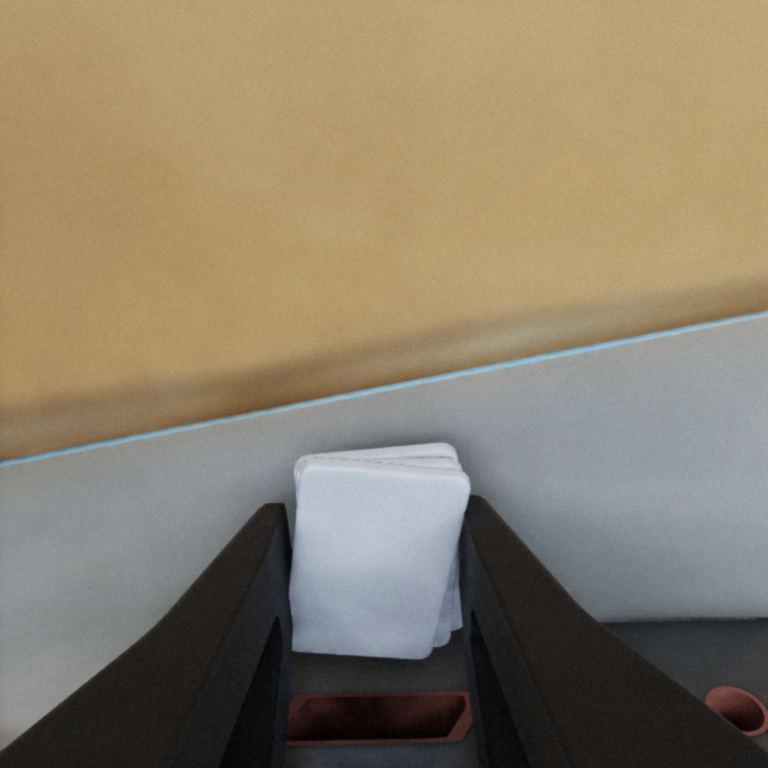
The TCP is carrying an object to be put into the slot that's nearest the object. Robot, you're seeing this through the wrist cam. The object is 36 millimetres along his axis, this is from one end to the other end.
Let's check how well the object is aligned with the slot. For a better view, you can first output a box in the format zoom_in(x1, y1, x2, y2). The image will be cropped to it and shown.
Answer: zoom_in(180, 308, 640, 768)
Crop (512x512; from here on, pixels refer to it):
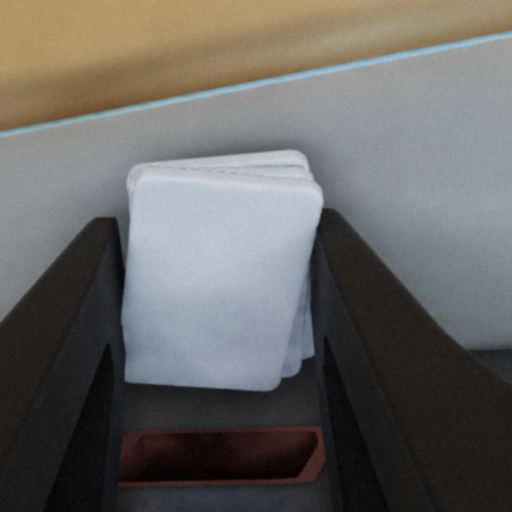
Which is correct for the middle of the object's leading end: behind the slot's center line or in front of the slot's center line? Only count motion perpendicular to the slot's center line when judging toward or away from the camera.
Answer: behind
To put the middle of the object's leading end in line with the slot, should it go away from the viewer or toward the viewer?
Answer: toward
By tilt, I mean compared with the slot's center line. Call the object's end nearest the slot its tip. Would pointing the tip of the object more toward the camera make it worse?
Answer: No
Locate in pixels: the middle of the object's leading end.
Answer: [220, 376]
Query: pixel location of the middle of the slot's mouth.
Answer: [217, 455]
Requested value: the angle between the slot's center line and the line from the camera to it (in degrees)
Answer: 40 deg
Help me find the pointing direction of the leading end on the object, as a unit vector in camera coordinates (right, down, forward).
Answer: [-0.01, 0.85, 0.52]
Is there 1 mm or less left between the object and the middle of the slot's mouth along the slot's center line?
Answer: no
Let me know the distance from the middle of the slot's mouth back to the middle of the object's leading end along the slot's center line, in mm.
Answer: 7.9 mm
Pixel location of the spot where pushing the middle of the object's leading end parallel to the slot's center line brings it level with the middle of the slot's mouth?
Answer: [219, 419]
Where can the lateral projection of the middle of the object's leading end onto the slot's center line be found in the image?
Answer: [217, 411]
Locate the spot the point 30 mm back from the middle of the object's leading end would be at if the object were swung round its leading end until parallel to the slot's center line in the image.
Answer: [221, 185]
